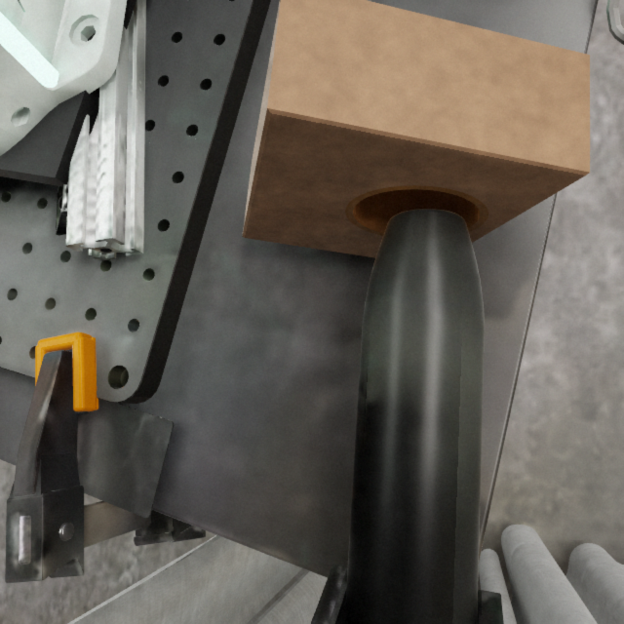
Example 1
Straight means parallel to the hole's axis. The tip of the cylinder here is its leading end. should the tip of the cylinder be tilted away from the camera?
yes
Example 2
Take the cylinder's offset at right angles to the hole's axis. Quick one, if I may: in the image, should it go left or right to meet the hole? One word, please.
left
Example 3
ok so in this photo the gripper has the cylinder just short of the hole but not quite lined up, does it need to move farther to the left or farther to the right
farther to the left
